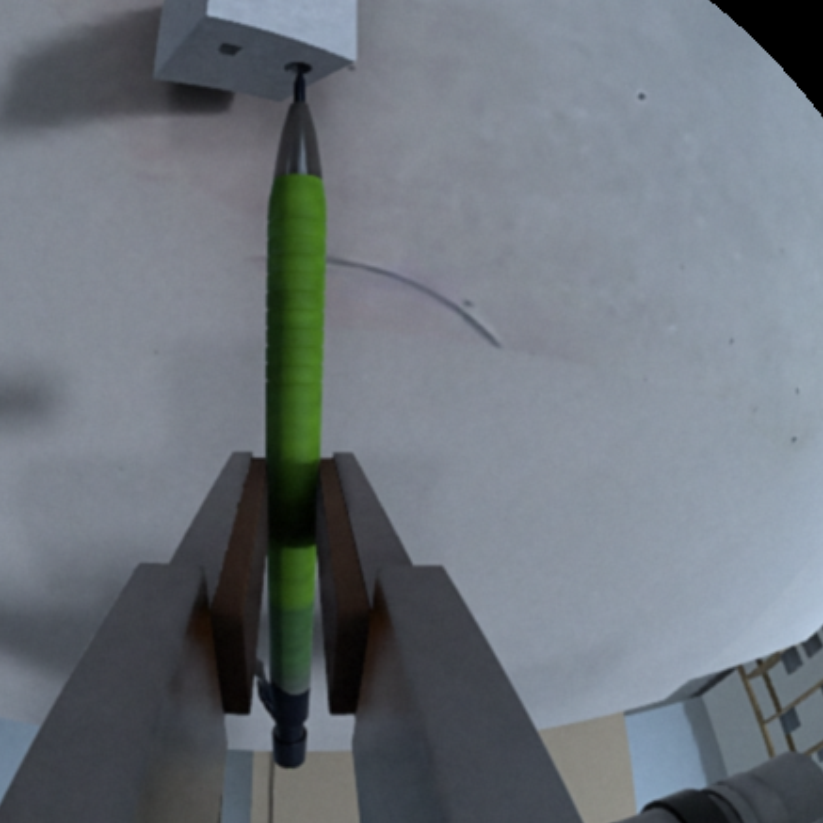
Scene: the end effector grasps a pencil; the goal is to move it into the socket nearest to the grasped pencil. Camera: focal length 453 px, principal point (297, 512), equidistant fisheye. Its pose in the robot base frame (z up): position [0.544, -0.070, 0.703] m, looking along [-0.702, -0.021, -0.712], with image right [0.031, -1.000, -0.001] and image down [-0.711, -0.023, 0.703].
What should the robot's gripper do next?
Shift the pencil 4.0 mm to the far side. Then slide it straight in.
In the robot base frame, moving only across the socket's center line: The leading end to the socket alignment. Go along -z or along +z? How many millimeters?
-z, 3.8 mm
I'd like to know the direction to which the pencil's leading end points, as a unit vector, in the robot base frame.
[0.94, 0.01, -0.35]
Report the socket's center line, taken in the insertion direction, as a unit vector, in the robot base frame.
[0.95, 0.00, -0.33]
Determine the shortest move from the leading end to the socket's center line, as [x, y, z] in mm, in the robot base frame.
[-1.3, 0.4, -3.8]
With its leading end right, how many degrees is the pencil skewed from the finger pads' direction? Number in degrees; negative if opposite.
0
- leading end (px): (300, 69)
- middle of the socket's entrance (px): (298, 68)
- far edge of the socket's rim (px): (297, 74)
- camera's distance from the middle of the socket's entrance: 9.5 cm
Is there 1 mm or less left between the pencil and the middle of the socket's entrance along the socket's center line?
no
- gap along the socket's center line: 2.8 mm
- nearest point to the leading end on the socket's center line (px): (297, 79)
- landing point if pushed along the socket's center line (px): (300, 58)
